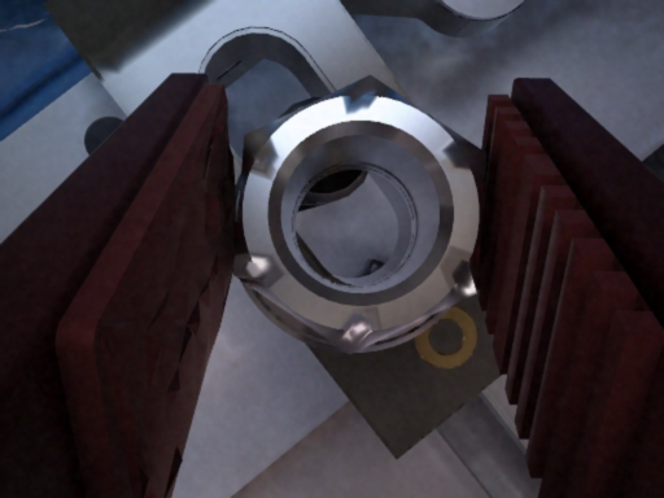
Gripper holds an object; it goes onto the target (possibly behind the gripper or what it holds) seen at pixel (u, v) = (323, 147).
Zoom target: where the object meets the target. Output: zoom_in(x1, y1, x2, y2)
zoom_in(160, 0, 550, 390)
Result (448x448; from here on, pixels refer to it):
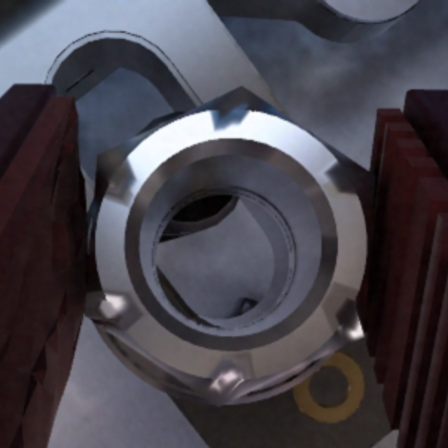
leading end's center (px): (222, 261)
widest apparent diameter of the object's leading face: 282 px
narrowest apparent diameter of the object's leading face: 279 px
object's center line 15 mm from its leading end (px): (226, 252)
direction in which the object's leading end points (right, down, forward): [0.00, 0.03, 1.00]
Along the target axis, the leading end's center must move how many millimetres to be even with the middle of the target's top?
Can't tell exactly when looking along the axis: roughly 0 to 11 mm. A look from the side would settle it.
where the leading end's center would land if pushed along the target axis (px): (216, 261)
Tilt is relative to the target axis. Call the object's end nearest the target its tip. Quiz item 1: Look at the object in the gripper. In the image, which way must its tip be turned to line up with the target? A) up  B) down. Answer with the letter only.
A
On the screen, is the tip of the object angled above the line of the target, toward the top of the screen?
No
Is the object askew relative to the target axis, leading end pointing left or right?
right
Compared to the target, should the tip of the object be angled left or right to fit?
Left.
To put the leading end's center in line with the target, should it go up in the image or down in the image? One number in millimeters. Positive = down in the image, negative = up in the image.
-10.9
